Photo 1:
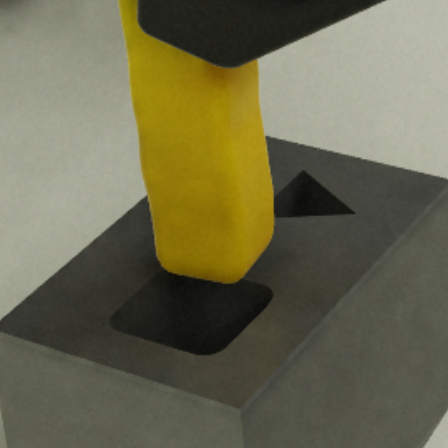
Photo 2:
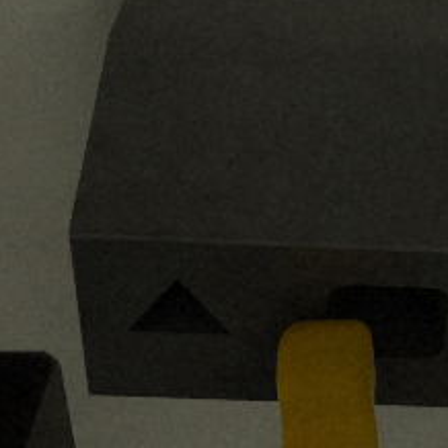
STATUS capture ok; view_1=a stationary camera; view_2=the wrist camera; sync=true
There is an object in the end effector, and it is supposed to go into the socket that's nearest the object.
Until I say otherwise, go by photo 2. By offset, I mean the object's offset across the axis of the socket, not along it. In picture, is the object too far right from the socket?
No
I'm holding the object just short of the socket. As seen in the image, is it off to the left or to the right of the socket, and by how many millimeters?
To the left, 7.2 mm
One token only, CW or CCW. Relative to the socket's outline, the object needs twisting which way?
CW
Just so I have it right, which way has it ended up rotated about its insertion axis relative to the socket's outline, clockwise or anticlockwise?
Anticlockwise
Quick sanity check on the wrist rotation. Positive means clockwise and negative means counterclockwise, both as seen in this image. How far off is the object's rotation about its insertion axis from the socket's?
-7°
